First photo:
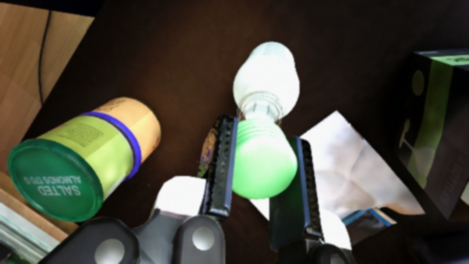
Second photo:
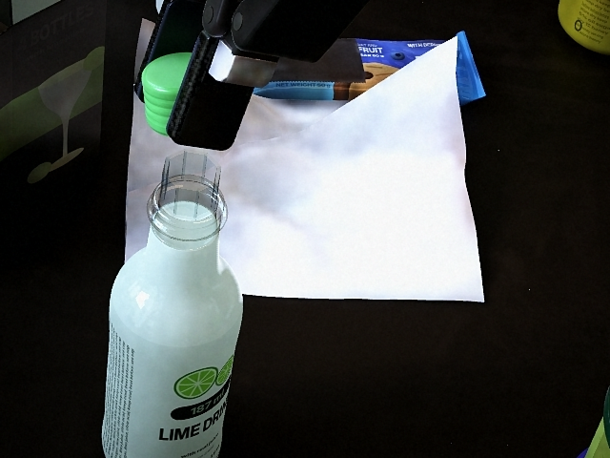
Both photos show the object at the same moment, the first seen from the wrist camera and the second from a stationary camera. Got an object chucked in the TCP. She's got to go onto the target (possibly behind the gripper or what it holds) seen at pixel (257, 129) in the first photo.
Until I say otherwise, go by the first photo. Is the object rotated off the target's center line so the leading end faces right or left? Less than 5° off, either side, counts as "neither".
Left
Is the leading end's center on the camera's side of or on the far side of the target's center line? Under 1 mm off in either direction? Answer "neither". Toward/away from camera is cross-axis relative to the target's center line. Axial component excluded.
Camera's side
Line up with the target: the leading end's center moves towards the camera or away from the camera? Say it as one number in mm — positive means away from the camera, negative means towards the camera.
+5
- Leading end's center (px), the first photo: (253, 146)
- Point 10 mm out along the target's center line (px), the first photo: (255, 138)
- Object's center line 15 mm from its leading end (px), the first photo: (260, 168)
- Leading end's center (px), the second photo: (185, 117)
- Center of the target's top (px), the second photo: (192, 169)
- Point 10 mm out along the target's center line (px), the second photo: (194, 148)
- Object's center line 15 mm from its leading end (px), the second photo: (181, 77)
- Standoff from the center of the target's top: 27 mm
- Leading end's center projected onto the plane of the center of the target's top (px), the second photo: (179, 175)
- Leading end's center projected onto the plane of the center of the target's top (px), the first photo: (258, 119)
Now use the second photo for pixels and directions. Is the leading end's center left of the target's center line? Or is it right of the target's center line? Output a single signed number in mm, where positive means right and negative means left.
-4
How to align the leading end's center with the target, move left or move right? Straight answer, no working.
Right
